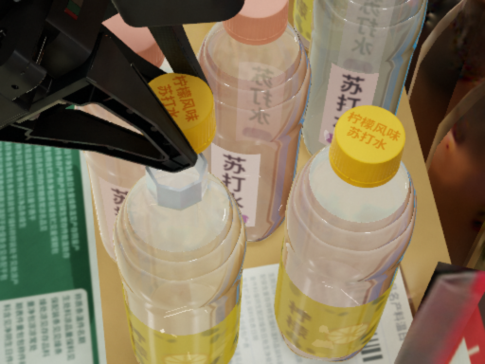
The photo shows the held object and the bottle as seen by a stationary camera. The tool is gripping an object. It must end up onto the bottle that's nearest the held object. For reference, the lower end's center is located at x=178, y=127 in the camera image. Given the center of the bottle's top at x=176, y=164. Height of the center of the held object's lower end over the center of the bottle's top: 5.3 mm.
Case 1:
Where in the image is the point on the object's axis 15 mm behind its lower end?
x=176, y=106
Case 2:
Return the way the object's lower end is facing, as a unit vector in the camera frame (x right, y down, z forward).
[-0.01, 0.53, 0.85]
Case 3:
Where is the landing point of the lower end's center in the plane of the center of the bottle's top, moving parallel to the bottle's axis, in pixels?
x=179, y=134
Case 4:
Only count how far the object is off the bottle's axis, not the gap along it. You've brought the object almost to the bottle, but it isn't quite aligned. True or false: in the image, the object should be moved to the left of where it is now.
True
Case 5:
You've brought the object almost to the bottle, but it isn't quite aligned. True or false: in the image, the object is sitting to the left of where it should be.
False
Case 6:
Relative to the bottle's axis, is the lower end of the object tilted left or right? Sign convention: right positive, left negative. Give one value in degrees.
1
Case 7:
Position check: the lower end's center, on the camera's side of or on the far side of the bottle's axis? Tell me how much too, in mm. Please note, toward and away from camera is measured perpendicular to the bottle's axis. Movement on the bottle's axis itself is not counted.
far side, 14.9 mm
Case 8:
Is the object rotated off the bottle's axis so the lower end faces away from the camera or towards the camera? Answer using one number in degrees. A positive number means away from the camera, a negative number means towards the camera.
-1
